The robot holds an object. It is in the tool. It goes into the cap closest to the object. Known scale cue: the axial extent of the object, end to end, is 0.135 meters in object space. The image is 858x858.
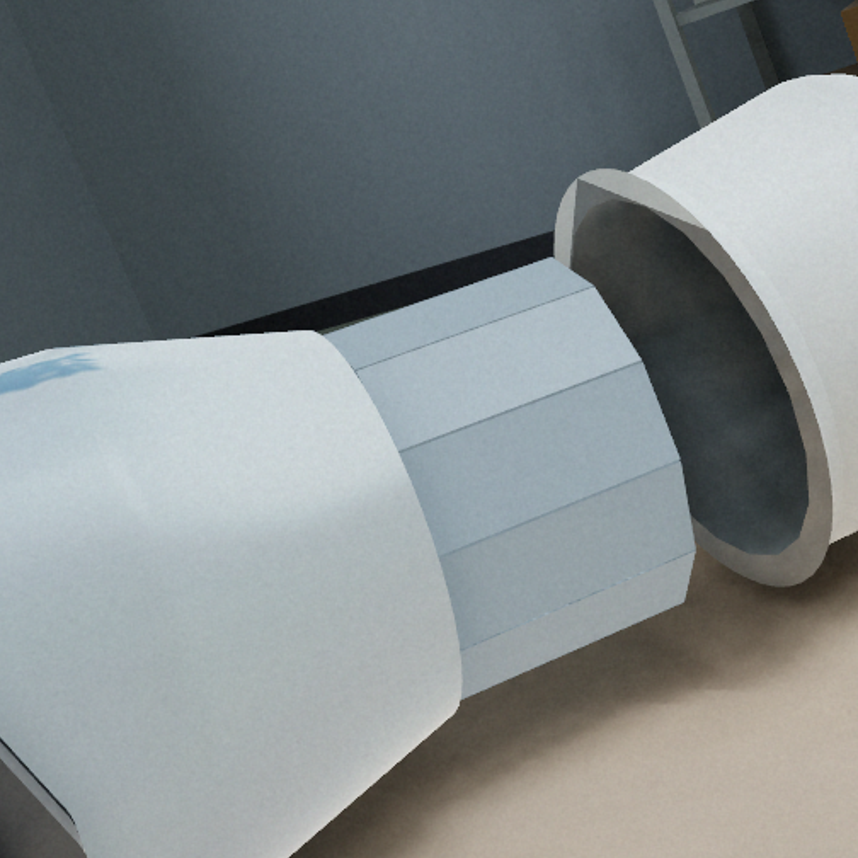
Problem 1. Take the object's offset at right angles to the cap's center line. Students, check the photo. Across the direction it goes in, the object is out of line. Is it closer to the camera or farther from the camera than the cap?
Farther
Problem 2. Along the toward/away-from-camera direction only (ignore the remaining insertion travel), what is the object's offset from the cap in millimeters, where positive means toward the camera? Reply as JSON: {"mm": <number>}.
{"mm": -6}
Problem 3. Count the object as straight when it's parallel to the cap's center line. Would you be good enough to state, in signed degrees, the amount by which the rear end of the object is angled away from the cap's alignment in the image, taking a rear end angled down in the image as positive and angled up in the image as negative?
-7°
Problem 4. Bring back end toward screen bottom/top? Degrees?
Toward screen bottom, 7°
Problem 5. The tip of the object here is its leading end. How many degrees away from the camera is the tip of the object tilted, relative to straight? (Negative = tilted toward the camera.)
-3°
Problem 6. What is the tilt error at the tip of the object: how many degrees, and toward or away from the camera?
3° toward the camera
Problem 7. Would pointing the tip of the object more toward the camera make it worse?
Yes
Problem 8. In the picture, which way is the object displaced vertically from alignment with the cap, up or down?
Down
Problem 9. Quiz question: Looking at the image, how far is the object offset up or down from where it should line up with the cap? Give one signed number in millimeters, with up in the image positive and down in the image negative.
-1 mm
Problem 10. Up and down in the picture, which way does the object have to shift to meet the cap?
Up
